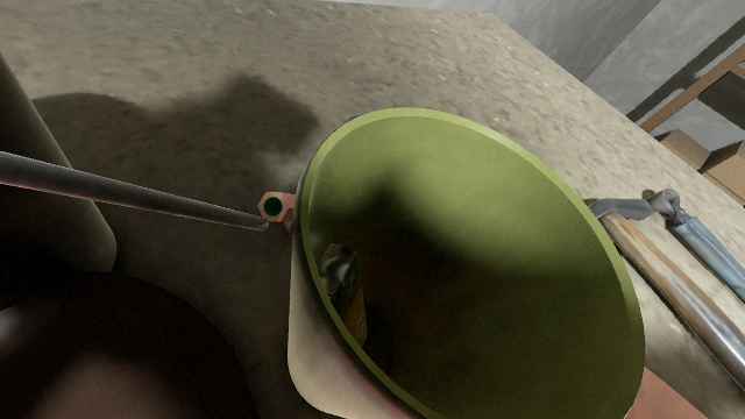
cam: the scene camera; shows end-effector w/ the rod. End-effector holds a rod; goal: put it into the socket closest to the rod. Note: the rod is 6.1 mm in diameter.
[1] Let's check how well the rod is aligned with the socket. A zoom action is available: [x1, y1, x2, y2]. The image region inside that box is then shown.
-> [210, 160, 330, 280]
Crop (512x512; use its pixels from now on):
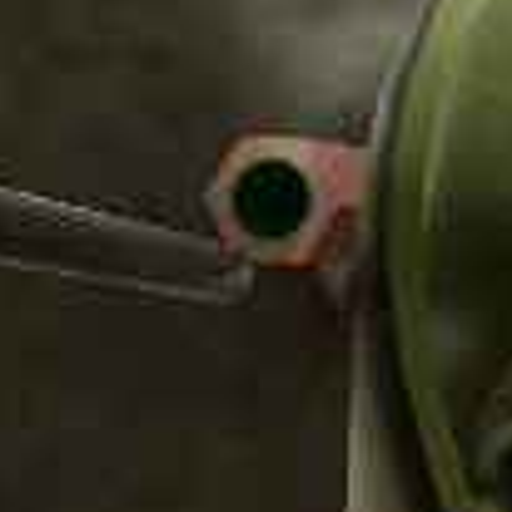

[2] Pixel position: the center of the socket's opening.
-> (271, 199)

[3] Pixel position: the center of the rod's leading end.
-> (233, 275)

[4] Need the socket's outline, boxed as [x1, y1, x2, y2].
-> [233, 160, 308, 238]

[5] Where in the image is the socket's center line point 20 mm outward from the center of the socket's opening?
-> (172, 192)

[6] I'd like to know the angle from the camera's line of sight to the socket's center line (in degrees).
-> 27

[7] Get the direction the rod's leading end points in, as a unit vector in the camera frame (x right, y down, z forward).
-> [0.26, 0.18, 0.95]

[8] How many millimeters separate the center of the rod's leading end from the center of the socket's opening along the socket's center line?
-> 1.9 mm

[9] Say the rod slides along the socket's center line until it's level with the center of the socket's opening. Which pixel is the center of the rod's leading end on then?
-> (241, 275)

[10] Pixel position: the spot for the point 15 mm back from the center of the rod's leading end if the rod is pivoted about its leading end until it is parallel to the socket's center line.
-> (156, 280)

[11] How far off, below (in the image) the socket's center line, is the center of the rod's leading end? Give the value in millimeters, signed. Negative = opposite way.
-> +8.5

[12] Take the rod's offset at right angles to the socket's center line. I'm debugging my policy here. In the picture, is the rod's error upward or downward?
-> Downward

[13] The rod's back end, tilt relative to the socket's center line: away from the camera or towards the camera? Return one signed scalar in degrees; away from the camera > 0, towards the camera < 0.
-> +7

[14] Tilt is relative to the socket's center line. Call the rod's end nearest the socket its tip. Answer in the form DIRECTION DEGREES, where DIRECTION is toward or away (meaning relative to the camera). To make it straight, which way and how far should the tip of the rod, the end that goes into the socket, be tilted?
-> away 7

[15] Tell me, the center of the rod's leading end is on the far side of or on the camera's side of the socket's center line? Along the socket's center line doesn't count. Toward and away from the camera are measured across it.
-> Far side

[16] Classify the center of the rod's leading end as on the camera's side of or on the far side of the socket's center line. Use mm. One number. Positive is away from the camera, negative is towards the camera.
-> +3.4

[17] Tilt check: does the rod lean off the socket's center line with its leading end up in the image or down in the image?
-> Down

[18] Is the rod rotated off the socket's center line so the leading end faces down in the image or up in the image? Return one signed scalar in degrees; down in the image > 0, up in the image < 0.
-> +9
